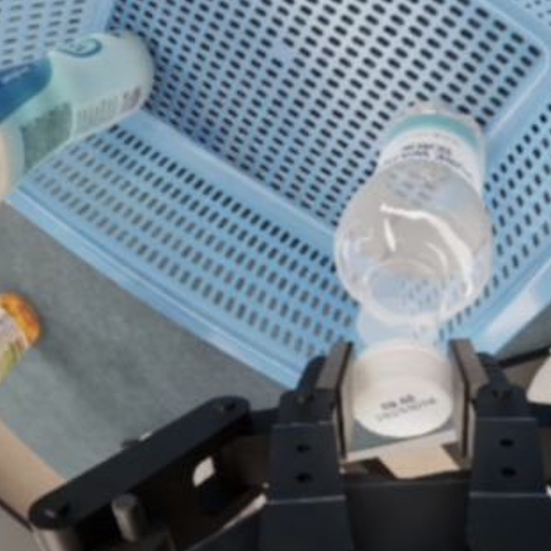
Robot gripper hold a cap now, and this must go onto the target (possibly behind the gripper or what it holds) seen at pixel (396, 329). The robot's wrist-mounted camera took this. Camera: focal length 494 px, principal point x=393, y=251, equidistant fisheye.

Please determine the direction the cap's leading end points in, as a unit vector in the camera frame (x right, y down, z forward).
[-0.02, -0.58, 0.81]

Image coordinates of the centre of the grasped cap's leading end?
x=401, y=372

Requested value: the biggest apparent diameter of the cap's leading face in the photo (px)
100

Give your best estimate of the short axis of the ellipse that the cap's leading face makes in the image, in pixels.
64

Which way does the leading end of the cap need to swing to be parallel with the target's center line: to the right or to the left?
Right

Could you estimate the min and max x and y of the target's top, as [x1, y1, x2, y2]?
[356, 297, 436, 358]

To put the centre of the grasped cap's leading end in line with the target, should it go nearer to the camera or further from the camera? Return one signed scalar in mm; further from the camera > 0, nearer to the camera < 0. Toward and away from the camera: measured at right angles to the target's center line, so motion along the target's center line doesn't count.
-9.7

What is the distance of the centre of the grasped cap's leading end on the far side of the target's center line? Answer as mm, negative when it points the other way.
+9.7

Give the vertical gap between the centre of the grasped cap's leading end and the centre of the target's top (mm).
8.2

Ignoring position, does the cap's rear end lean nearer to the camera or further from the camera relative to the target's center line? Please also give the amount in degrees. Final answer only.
2° further

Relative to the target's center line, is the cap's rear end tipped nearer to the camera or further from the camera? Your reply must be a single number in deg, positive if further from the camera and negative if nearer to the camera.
+2

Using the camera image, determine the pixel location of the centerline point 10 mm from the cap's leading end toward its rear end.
x=402, y=398

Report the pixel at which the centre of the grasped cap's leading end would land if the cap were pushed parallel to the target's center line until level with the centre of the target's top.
x=405, y=354

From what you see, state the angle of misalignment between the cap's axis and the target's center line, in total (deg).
10
